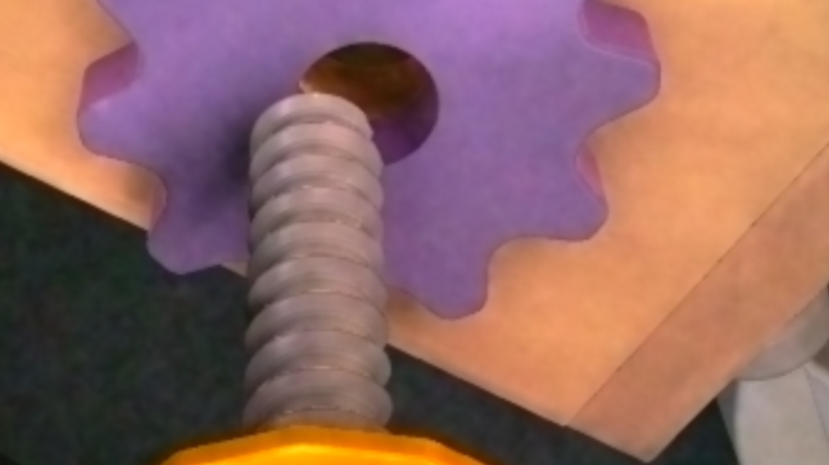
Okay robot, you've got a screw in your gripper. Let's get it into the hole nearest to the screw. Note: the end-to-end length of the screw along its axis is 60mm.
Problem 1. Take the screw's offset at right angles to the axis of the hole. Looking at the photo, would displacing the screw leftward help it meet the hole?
No
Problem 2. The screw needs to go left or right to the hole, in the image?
Right
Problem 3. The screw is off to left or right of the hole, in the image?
Left
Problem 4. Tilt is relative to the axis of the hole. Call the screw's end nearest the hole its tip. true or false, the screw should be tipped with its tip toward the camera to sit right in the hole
false
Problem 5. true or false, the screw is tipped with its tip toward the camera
true
